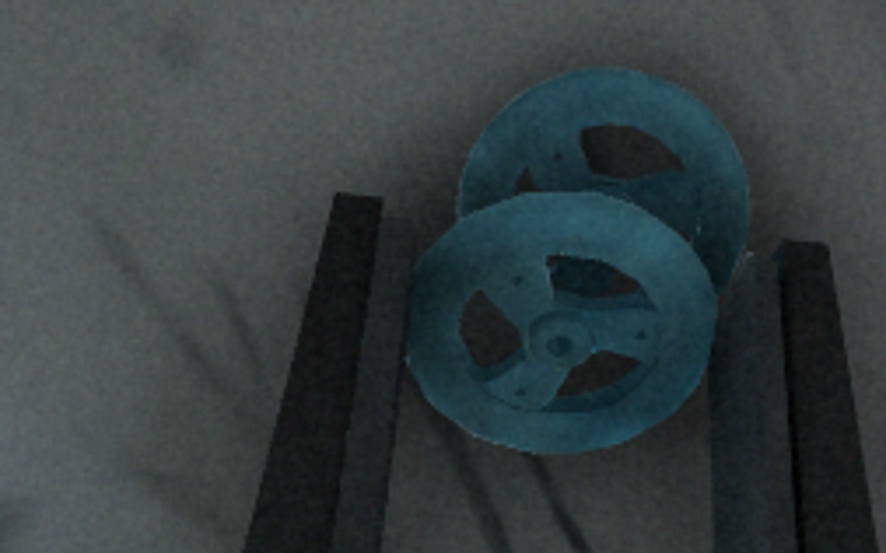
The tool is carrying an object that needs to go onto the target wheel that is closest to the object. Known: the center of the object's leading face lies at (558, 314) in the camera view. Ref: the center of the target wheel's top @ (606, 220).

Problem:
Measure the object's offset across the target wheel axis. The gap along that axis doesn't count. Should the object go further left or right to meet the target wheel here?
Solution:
right

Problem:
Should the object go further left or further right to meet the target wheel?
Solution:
right

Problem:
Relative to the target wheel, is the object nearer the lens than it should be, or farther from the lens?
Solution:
Farther

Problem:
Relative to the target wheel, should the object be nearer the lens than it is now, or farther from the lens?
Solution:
Nearer

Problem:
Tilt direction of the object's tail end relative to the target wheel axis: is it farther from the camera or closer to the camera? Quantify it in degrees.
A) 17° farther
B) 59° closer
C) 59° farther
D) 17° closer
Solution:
A

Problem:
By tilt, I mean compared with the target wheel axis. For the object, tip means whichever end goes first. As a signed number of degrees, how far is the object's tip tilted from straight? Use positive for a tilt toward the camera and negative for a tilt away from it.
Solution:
+17°
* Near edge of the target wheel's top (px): (591, 75)
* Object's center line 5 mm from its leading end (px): (559, 346)
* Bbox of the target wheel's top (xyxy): [461, 76, 748, 354]
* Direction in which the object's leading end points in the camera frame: [-0.03, -0.53, 0.85]
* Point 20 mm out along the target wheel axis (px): (618, 282)
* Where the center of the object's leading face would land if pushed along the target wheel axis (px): (557, 292)
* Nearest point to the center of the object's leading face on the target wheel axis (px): (609, 238)
